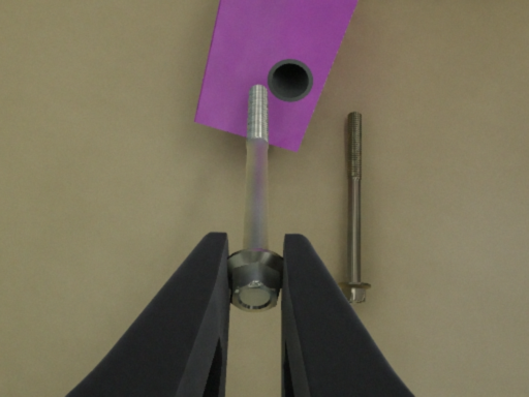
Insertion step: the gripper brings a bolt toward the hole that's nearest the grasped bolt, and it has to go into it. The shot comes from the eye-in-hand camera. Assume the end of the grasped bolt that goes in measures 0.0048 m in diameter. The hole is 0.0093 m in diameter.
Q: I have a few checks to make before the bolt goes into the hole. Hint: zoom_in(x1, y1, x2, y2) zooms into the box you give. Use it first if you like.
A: zoom_in(160, 30, 320, 190)
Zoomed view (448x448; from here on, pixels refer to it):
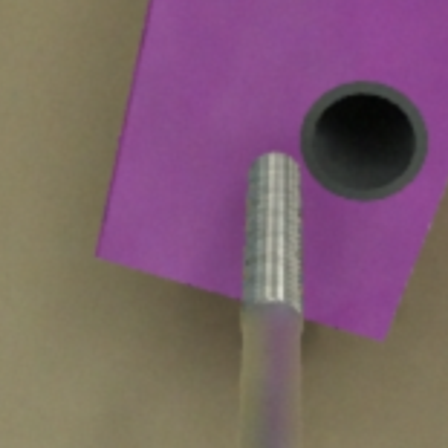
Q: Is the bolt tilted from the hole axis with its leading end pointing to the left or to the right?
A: left
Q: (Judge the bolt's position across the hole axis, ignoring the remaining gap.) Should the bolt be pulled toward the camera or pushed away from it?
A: pulled
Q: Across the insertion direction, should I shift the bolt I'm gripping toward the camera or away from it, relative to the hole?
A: I should shift it toward the camera.
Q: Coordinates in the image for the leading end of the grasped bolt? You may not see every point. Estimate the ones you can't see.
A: (274, 173)
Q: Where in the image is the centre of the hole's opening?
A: (363, 143)
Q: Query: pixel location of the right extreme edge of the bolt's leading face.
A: (301, 176)
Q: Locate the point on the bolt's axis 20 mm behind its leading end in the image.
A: (272, 294)
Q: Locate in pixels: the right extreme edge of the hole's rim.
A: (414, 152)
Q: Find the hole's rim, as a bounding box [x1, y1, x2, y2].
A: [312, 93, 415, 190]
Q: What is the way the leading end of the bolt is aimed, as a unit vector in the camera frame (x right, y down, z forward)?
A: [0.00, -0.65, 0.76]
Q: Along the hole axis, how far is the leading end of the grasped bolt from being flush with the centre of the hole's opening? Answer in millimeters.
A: 3 mm
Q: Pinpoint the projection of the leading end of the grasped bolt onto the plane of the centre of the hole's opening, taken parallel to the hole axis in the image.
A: (277, 159)
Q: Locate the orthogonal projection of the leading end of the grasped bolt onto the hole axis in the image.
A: (362, 156)
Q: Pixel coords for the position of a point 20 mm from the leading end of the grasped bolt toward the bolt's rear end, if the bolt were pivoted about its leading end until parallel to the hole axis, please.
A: (248, 290)
